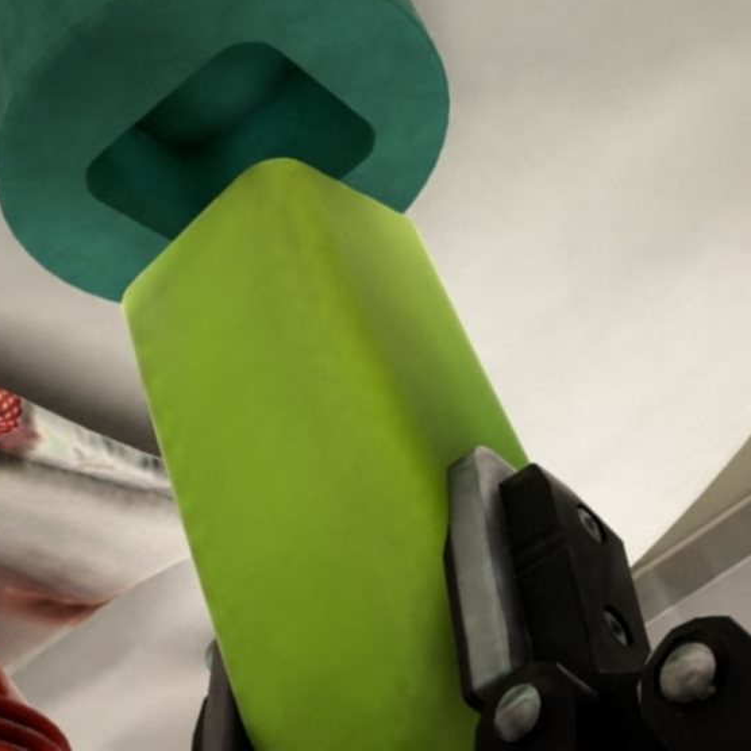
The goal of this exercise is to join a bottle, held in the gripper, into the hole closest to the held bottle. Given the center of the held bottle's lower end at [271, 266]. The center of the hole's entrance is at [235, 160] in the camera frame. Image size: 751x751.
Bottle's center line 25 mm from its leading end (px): [316, 389]
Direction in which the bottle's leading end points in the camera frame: [-0.34, -0.75, 0.57]
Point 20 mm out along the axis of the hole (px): [265, 245]
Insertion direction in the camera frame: [-0.33, -0.75, 0.57]
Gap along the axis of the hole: 23.2 mm
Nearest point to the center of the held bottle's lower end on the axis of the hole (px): [270, 260]
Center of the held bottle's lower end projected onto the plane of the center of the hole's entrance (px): [236, 166]
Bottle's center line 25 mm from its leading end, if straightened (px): [315, 389]

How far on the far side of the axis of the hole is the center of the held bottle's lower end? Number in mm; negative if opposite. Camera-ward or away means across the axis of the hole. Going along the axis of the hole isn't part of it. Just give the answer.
1.5

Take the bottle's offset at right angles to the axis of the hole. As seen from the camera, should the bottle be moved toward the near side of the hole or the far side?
near

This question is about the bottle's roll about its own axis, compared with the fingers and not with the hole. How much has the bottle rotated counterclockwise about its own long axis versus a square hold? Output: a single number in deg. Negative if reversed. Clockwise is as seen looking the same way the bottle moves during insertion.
3

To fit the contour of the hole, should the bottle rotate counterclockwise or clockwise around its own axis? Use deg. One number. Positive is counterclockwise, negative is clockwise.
-7

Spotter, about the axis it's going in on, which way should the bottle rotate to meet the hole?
Clockwise

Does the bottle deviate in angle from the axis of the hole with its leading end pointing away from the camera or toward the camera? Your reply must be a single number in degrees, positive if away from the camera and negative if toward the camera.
0

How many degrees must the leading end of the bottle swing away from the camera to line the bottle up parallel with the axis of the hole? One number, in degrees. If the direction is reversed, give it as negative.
0

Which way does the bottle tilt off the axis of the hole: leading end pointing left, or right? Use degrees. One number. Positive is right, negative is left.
-1

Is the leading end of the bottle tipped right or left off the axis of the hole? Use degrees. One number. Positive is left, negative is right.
1

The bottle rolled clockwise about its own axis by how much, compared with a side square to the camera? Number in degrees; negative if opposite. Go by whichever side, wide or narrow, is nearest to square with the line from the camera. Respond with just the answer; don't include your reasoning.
-35
